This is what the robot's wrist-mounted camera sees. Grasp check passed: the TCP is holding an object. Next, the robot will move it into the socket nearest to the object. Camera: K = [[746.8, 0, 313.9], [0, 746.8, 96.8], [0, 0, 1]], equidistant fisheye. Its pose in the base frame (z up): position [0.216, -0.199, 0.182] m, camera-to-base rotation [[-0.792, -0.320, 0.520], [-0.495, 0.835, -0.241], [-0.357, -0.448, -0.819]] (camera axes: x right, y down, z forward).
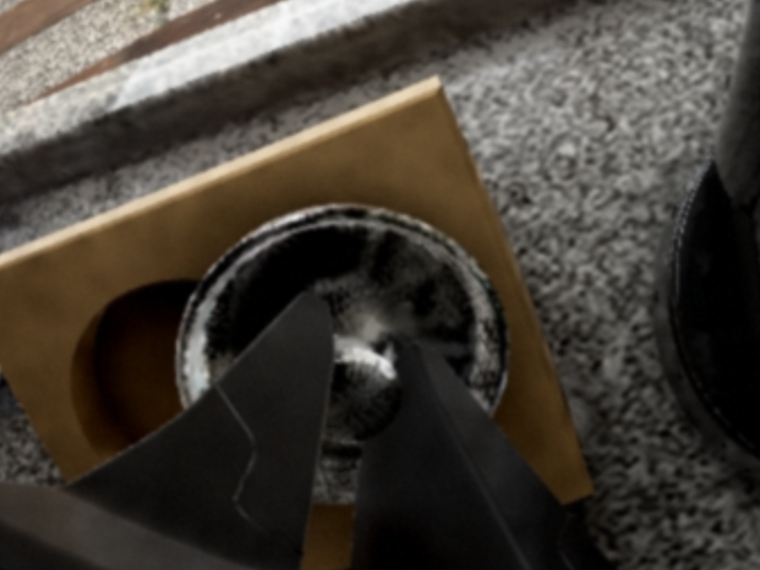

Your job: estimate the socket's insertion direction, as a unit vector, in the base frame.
[0.45, -0.40, -0.79]

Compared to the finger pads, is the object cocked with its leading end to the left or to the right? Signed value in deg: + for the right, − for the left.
0

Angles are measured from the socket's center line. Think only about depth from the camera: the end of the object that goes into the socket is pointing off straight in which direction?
Away from the camera

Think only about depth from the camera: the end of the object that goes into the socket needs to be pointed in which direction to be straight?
Toward the camera

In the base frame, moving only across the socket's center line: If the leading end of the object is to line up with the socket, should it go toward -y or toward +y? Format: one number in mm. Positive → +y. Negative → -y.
22.9

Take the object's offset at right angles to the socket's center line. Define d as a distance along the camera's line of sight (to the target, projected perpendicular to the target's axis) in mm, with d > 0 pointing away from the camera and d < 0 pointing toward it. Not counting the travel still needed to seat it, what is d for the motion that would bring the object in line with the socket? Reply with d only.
22.6

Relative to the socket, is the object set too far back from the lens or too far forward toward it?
Too far forward toward the lens, 22.6 mm.

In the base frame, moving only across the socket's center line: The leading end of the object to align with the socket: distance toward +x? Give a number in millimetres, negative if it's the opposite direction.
14.8

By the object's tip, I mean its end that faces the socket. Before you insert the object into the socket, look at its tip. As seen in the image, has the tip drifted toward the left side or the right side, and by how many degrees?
The left side, 9 degrees
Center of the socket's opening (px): (204, 412)
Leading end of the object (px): (341, 346)
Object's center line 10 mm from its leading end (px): (347, 378)
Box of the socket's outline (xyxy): [70, 280, 350, 523]
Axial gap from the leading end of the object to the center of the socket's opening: 4.9 mm
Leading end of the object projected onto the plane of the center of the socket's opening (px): (344, 331)
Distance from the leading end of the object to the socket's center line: 27.4 mm
